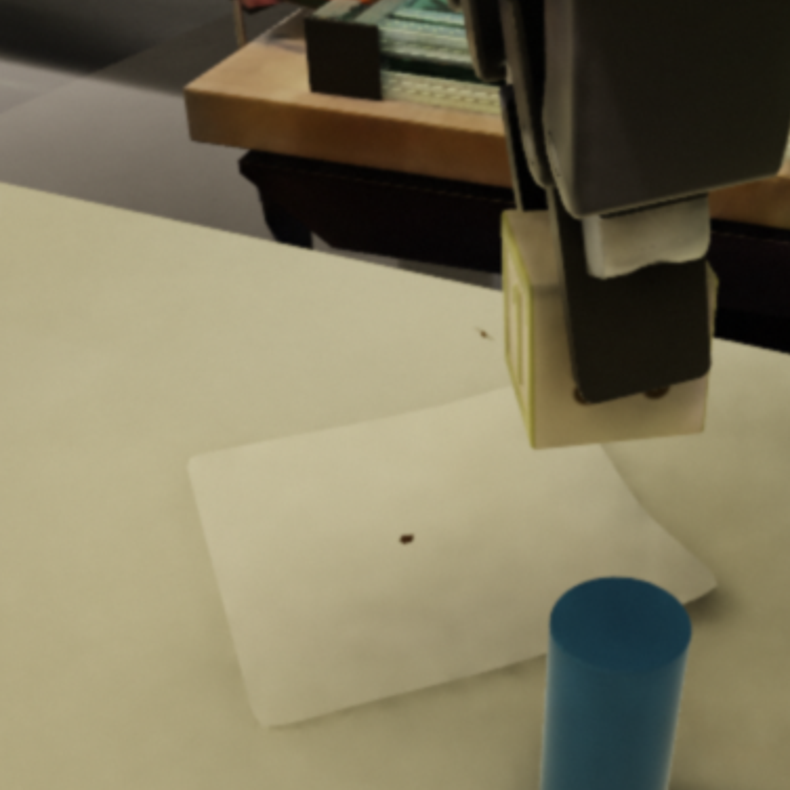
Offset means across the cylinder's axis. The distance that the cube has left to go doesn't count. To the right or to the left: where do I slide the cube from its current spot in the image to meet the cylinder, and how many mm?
To the right, 8 mm

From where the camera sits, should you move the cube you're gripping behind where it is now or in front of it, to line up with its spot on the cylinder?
In front

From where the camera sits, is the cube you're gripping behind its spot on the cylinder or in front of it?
Behind
